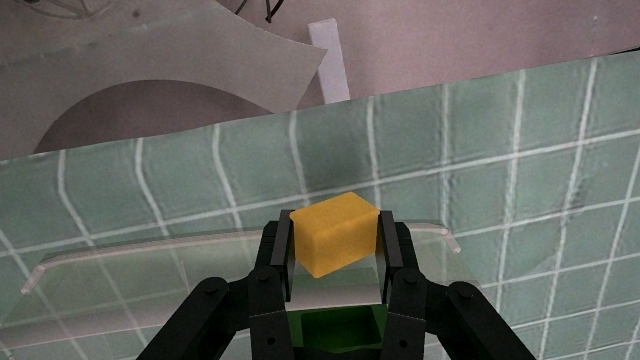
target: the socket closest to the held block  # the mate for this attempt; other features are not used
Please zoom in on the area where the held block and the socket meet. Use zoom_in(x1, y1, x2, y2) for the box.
zoom_in(230, 160, 430, 360)
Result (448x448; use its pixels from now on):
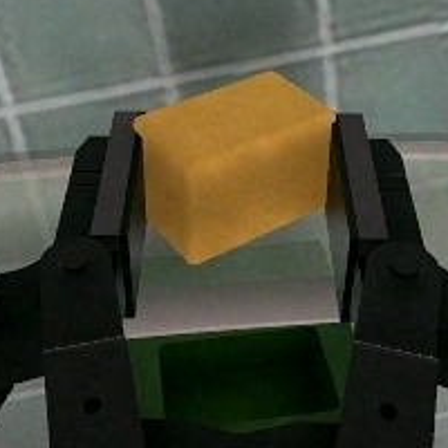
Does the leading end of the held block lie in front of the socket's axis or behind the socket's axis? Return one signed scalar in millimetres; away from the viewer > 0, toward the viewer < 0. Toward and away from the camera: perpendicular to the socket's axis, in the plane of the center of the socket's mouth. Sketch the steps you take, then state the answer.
Leading end at [234, 209], socket at [245, 375]
Gap along the axis ≈ 35.3 mm
Pushed straight in, it lands at [236, 330]
Its miss has a component of 45.3 px away from the viewer
Scale that way ≈ 3.47 px/mm
Offset = 45.3 / 3.47 = 13.1 mm
Answer: +13.1
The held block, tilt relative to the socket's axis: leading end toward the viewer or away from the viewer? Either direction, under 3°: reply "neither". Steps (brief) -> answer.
If it were straight, the held block would be seen about 51° from end-on
It's seen about 52° from end-on
Its rear end leans 52 - 51 = 1° away from the viewer, so its leading end points toward the viewer
Answer: neither
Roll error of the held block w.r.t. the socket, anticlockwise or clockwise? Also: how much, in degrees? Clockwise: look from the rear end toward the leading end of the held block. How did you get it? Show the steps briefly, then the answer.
Across its leading end, its midline runs from [161, 239] to [300, 180]
Matched to the socket, that would run from [150, 216] to [316, 202]
So it's rolled about 26° anticlockwise
Answer: anticlockwise, 26°
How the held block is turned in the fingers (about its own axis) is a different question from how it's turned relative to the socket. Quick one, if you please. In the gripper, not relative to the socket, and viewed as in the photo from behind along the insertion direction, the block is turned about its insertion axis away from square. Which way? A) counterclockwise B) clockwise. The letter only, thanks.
A
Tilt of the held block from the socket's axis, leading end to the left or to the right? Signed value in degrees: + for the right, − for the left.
-1
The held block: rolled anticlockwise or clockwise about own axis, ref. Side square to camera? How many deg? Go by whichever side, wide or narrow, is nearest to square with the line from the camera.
anticlockwise, 35°
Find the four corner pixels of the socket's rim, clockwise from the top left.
[157, 344], [315, 325], [342, 409], [166, 431]
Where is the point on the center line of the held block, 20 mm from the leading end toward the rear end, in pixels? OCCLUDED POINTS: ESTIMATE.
[234, 129]
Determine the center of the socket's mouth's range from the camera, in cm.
20.4 cm
